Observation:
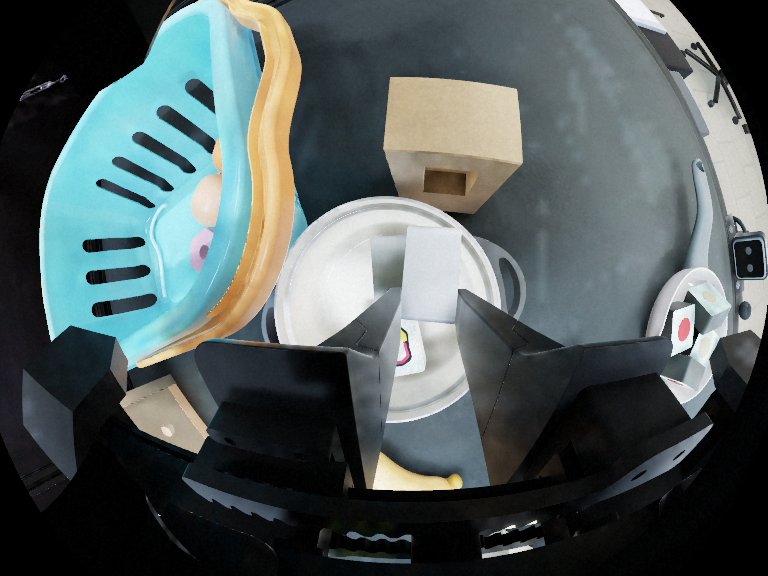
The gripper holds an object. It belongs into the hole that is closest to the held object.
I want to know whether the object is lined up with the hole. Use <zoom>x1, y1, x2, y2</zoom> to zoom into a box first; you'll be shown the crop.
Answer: <zoom>290, 110, 570, 390</zoom>
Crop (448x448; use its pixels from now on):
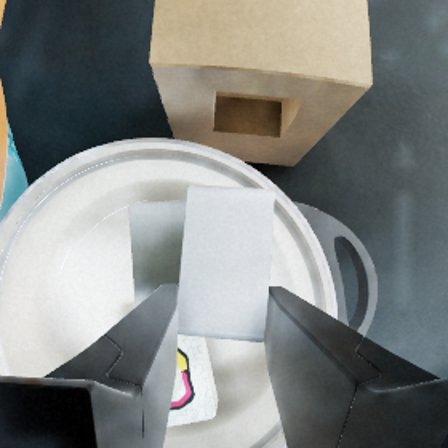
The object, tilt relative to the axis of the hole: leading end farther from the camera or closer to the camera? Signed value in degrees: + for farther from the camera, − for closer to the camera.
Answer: 6
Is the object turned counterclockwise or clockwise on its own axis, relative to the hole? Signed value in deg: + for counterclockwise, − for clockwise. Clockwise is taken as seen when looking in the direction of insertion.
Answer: 6
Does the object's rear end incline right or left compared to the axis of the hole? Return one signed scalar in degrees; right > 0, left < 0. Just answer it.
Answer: 0
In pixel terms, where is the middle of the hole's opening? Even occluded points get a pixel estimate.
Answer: x=252, y=117
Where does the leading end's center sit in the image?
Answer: x=233, y=202
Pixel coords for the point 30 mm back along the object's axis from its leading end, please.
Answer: x=225, y=310
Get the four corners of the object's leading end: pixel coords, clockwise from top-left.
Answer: x=187, y=182, x=275, y=187, x=268, y=217, x=203, y=213
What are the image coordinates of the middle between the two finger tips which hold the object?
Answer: x=213, y=305
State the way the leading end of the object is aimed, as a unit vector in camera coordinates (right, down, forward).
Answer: [0.09, -1.00, 0.03]
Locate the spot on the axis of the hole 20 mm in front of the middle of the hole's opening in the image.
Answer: x=248, y=185
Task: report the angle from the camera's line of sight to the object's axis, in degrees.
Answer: 77 degrees
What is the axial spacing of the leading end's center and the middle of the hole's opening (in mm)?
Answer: 25.0 mm
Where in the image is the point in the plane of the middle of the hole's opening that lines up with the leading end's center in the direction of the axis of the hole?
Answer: x=239, y=116
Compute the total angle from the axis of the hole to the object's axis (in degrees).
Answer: 6 degrees
